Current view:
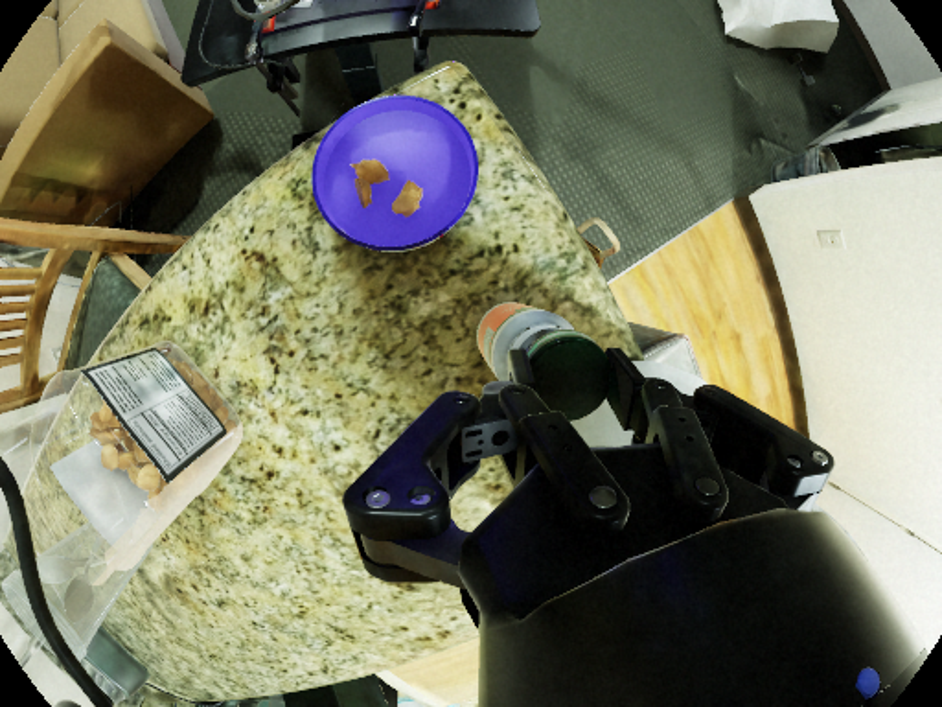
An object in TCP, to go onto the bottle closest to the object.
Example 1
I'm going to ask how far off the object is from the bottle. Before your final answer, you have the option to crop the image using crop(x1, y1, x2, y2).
crop(460, 280, 650, 470)
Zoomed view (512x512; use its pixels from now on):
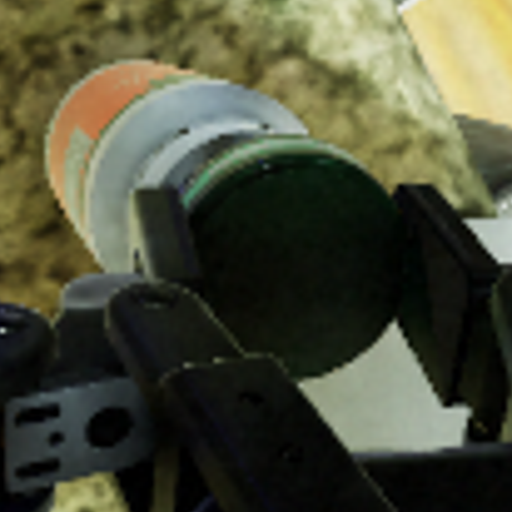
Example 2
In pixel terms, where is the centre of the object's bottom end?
(279, 246)
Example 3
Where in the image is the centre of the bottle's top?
(245, 232)
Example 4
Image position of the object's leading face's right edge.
(389, 247)
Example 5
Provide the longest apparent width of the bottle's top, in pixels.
206
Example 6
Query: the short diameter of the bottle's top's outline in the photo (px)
188
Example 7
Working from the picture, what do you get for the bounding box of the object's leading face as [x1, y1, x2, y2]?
[163, 132, 389, 350]
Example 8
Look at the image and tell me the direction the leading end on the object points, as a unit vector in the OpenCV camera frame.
[0.04, -0.31, 0.95]
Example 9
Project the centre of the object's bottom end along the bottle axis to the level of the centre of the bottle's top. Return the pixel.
(254, 228)
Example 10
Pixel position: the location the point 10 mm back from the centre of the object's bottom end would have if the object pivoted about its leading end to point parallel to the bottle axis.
(299, 260)
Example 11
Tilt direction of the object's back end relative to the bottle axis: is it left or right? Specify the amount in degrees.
8° left
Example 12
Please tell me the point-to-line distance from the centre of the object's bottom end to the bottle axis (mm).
1.8
